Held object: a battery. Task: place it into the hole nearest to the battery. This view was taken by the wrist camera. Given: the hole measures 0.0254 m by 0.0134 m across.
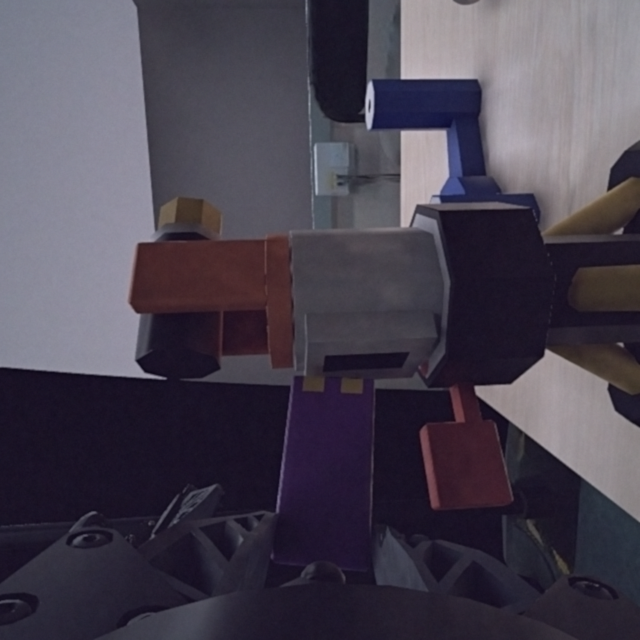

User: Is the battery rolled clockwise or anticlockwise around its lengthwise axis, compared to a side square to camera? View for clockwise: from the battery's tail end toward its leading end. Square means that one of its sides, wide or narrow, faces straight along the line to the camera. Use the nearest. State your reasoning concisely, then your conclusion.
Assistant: Across its leading end, its midline runs from (295, 381) to (375, 384)
Square to the camera, that would run from (294, 379) to (374, 386)
So it's rolled about 5° anticlockwise
Answer: anticlockwise

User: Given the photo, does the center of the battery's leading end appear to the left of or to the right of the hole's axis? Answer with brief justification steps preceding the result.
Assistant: Leading end at (334, 383), hole at (365, 362)
Gap along the axis ≈ 5.2 mm
Pushed straight in, it lands at (333, 366)
Its miss has a component of 32.4 px to the left
Scale that way ≈ 3.31 px/mm
Offset = 32.4 / 3.31 = 9.8 mm
Answer: left

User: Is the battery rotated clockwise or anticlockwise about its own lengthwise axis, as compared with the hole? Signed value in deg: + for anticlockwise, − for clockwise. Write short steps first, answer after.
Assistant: Across its leading end, its midline runs from (295, 381) to (375, 384)
Matched to the hole, that would run from (294, 379) to (374, 386)
So it's rolled about 8° anticlockwise
Answer: 8

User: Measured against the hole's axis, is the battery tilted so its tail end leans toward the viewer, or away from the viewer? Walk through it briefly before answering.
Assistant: If it were straight, the battery would be seen about 70° from end-on
It's seen about 69° from end-on
Its tail end leans 70 - 69 = 1° toward the viewer, so its leading end points away from the viewer
Answer: toward

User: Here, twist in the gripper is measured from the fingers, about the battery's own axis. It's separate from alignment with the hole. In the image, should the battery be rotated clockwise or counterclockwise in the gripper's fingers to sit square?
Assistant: clockwise

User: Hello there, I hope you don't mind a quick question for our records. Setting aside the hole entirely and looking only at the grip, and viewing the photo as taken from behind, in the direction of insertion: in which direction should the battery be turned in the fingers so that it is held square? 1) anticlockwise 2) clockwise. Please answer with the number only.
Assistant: 2

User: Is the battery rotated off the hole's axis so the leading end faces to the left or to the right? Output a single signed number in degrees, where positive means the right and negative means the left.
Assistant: 8

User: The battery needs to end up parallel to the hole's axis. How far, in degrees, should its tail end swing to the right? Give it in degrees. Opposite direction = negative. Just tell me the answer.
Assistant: 8

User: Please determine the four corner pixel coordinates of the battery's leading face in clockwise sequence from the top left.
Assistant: (292, 373), (375, 377), (374, 391), (297, 388)

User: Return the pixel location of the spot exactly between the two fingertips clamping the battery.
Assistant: (324, 526)

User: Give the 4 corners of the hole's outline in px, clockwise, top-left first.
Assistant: (324, 355), (411, 351), (402, 368), (322, 372)

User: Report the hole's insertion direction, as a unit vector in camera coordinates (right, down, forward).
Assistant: [-0.07, -0.89, 0.46]

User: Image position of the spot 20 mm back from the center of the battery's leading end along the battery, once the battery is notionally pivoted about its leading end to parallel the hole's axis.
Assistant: (340, 450)
